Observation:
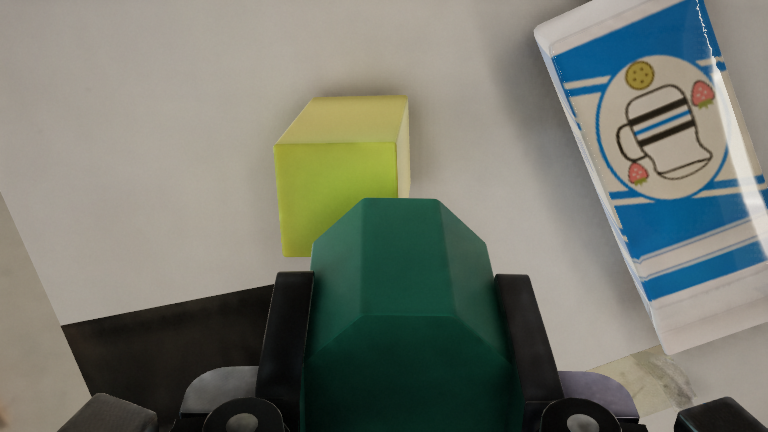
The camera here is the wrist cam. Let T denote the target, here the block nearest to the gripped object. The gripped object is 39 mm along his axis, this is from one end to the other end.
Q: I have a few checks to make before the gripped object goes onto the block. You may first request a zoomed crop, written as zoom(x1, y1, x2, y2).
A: zoom(130, 10, 540, 420)
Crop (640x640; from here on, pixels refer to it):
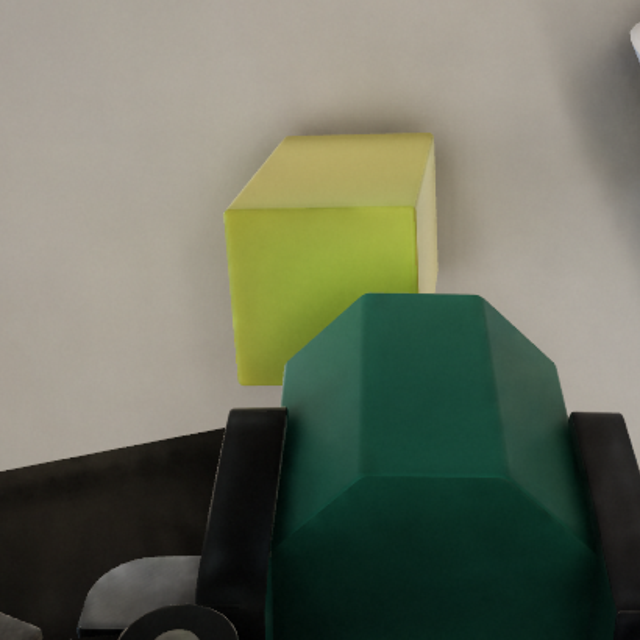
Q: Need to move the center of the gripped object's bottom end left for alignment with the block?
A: yes
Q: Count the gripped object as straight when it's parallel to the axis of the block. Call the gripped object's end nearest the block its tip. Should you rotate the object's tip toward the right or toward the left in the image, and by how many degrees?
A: Toward the right, 8°
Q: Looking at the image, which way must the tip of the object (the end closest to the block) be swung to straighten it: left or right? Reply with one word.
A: right
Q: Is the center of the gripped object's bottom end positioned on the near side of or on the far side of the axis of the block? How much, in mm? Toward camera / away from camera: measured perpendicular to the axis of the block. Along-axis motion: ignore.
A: far side, 3.9 mm
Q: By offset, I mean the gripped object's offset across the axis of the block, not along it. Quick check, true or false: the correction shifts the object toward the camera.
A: True
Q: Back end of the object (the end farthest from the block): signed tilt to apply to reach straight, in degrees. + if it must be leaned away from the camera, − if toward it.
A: -10°
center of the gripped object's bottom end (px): [421, 409]
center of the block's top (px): [323, 300]
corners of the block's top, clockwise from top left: [220, 209], [416, 205], [422, 387], [235, 388]
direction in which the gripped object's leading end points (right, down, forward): [-0.02, -0.51, 0.86]
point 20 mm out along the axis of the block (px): [305, 345]
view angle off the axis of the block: 20°
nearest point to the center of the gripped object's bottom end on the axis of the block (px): [302, 351]
